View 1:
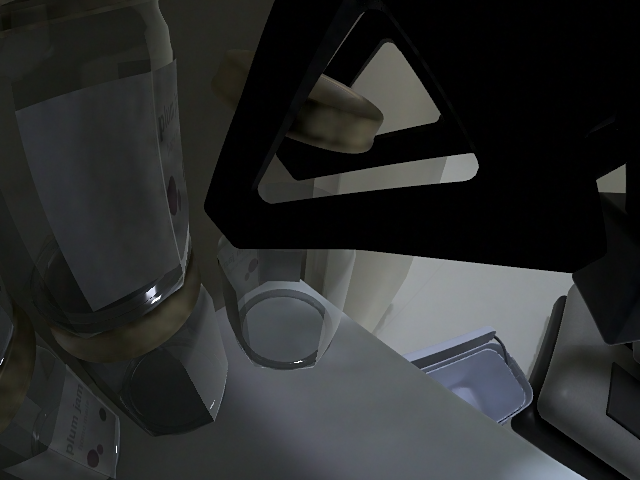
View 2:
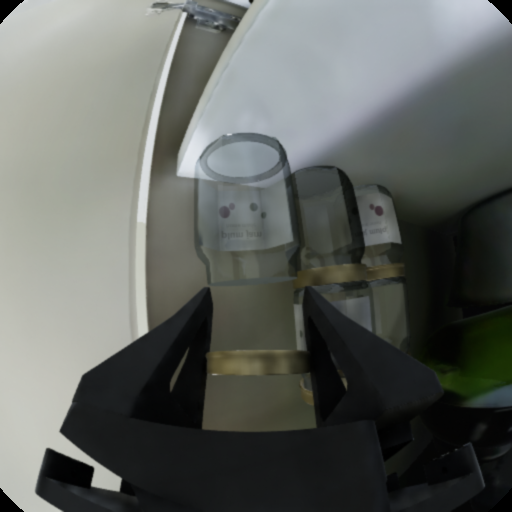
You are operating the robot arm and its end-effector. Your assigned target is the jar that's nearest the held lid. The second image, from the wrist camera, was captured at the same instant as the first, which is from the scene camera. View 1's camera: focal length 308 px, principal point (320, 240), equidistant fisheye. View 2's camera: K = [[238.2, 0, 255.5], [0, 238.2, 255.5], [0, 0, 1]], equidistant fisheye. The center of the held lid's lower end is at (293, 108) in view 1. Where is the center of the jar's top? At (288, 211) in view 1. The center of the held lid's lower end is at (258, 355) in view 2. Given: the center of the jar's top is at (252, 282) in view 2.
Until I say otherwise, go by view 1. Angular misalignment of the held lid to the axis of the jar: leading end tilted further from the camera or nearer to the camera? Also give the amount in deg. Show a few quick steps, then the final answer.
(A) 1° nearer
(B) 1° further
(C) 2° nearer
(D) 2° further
Leading end at (293, 108)
10 mm back along its center line: (308, 76)
If it were straight, that would be at (296, 73)
The difference has a component of 0.2 px nearer to the camera
At about 0.46 px/mm, that's 0.2 / 0.46 = 0.4 mm
Its rear end leans asin(0.4 / 10) = 2° that way, so its leading end points further from the camera
So: D
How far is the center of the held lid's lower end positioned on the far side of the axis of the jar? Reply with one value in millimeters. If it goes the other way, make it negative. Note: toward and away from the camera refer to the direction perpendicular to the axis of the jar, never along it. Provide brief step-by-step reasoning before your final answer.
View 1: leading end at (293, 108), jar at (288, 211)
View 2: leading end at (258, 355), jar at (252, 282)
Let g be the gap along the axis, d the offset away from view 1's camera, and s the offset to the right in view 1
s ≈ -0.4 mm
In view 1 it looks 28.8 mm out along the axis: 0.84 g + 0.54 d = 28.8
In view 2 it looks -0.1 mm across the axis (right is positive): -0.94 d - 0.33 s = -0.1
Solving: g = 34.1 mm, d = 0.2 mm
So: 0.2
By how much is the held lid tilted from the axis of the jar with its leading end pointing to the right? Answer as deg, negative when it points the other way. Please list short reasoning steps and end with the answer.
Leading end at (293, 108)
10 mm back along its center line: (308, 76)
If it were straight, that would be at (296, 73)
The difference has a component of 11.8 px to the right
At about 3.75 px/mm, that's 11.8 / 3.75 = 3.1 mm
Its rear end leans asin(3.1 / 10) = 18° that way, so its leading end points to the left
So: -18
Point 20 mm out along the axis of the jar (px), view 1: (292, 154)
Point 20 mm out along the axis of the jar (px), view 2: (256, 325)
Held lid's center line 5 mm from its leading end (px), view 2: (258, 365)
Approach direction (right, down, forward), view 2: [-0.08, -0.98, 0.18]
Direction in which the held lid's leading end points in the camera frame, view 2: [-0.01, -0.88, 0.48]
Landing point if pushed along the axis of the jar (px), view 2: (252, 282)
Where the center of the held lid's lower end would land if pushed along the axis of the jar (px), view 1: (287, 210)
